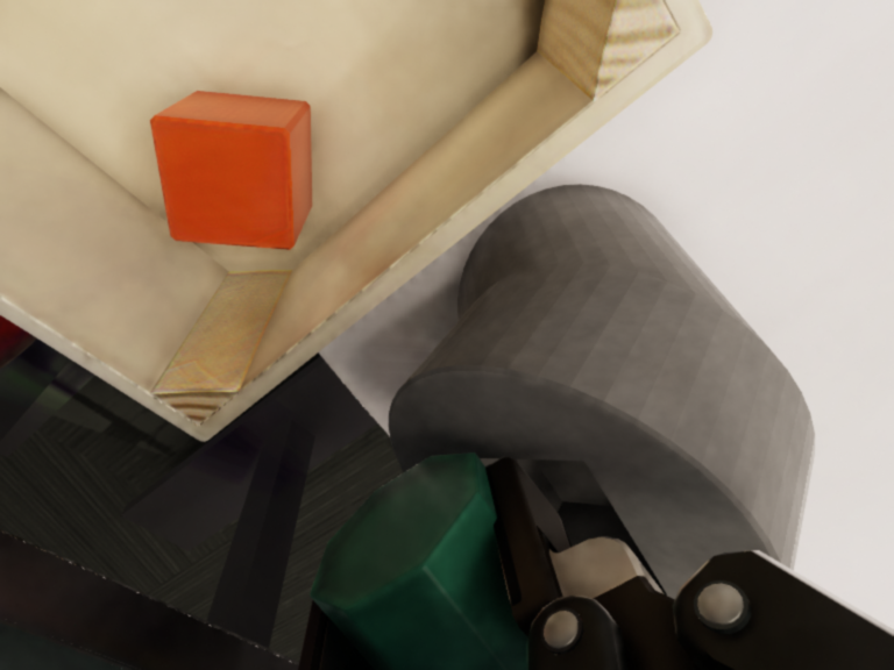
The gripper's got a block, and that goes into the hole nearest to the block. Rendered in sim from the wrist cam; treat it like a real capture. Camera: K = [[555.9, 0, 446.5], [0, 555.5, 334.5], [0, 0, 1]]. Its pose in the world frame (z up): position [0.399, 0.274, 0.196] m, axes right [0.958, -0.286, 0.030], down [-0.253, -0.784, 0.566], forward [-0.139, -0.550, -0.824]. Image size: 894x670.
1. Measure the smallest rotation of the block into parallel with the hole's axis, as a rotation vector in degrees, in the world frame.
[2, 4, 1]

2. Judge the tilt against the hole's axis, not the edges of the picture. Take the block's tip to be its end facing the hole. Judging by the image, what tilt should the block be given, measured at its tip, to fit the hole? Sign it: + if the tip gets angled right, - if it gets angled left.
-5°

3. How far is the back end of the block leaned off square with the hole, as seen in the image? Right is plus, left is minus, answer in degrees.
-5°

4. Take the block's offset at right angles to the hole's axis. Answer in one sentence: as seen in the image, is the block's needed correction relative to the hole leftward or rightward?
Its needed correction is rightward.

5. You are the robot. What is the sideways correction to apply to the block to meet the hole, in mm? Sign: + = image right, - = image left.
+9.1 mm

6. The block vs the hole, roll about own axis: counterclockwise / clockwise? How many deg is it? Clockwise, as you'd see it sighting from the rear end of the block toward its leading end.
7 deg counterclockwise

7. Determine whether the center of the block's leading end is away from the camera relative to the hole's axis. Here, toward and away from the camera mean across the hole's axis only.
No

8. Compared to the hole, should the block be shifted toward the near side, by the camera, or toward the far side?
Toward the far side, 5.9 mm.

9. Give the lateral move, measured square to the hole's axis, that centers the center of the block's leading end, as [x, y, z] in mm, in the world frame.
[4.5, -9.3, 3.2]

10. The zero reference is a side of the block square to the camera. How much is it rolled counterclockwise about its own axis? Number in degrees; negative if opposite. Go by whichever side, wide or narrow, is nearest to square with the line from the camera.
-34
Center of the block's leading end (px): x=503, y=522
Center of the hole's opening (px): x=551, y=522
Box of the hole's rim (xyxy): [446, 456, 669, 597]
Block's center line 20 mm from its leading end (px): x=448, y=600
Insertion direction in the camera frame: [0.53, -0.61, 0.59]
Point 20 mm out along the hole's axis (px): x=511, y=600
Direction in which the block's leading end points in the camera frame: [0.59, -0.56, 0.57]
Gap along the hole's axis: 0.90 cm
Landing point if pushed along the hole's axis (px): x=521, y=490
